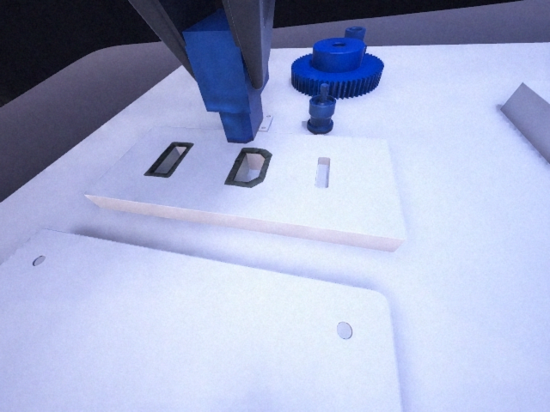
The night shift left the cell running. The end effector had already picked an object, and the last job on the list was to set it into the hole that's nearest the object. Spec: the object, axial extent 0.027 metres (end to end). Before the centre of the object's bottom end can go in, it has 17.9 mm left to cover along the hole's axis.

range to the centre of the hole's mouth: 8.3 cm

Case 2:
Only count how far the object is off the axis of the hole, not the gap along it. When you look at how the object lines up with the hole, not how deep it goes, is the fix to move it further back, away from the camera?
Yes
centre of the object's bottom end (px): (247, 127)
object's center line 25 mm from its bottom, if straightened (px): (227, 27)

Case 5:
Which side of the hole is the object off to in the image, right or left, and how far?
Right, 2 mm

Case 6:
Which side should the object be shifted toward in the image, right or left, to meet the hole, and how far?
Left, 2 mm
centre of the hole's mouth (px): (250, 165)
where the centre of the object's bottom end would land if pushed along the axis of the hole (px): (255, 169)
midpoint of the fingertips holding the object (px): (233, 69)
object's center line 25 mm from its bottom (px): (228, 28)
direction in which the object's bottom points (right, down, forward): [0.06, 0.60, 0.80]
